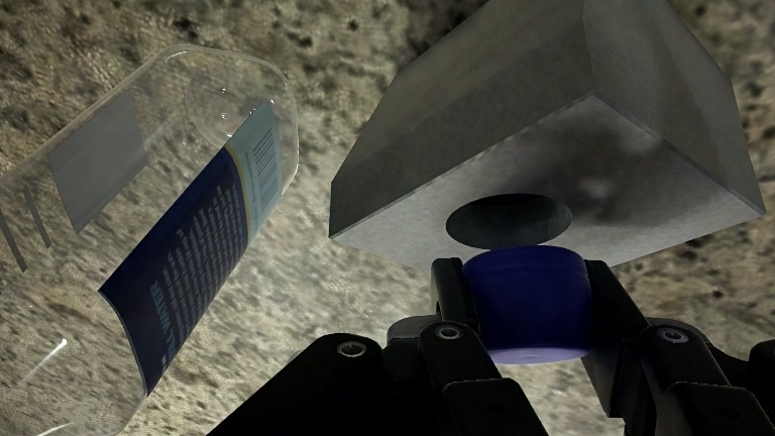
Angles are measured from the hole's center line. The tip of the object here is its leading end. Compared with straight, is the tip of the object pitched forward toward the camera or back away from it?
The tip is pitched forward toward the camera.
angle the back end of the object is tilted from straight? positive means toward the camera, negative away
-7°
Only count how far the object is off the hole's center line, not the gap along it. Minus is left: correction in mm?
-2.4 mm
